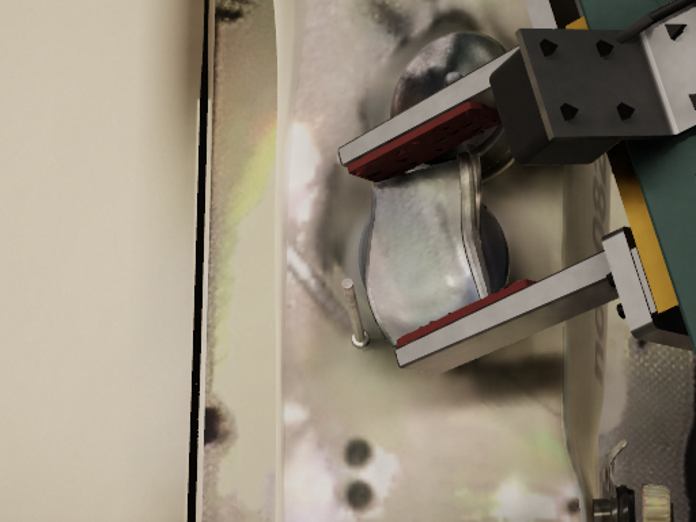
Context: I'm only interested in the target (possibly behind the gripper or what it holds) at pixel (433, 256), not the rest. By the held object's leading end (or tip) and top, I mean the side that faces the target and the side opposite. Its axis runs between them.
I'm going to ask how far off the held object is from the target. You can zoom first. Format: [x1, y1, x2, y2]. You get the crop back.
[290, 110, 550, 370]
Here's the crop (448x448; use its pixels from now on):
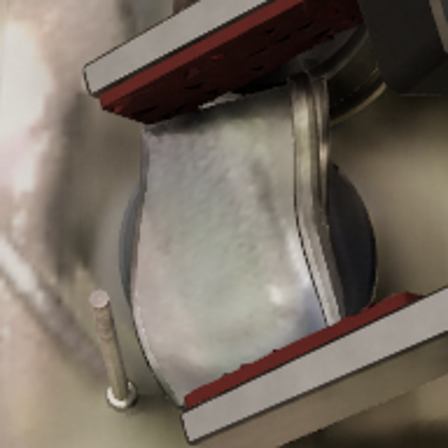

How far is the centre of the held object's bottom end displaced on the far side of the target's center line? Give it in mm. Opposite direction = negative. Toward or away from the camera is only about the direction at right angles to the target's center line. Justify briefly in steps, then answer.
Leading end at x=233, y=247, target at x=246, y=253
Gap along the axis ≈ 4.8 mm
Pushed straight on, it lands at x=234, y=257
Its miss has a component of 2.8 px closer to the camera
Scale that way ≈ 6.28 px/mm
Offset = 2.8 / 6.28 = 0.4 mm
Answer: -0.4
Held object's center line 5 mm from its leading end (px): x=232, y=236
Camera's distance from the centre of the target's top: 60.8 cm
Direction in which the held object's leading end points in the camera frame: [0.06, 0.32, 0.95]
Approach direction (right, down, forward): [0.07, 0.31, 0.95]
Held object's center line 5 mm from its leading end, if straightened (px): x=232, y=236
